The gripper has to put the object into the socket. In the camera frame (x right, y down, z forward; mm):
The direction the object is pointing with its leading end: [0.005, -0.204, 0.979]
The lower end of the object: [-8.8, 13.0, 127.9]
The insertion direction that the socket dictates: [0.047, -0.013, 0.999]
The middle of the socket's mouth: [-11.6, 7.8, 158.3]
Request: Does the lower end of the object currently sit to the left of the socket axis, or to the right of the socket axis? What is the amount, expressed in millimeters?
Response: 4.3 mm right
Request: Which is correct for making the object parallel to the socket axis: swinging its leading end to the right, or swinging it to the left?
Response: Right
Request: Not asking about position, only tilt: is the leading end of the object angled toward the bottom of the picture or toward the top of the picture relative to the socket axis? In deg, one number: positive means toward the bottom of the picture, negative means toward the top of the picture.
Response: -11.0
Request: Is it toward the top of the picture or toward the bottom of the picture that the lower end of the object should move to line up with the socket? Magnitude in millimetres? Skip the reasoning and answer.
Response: 4.8 mm up
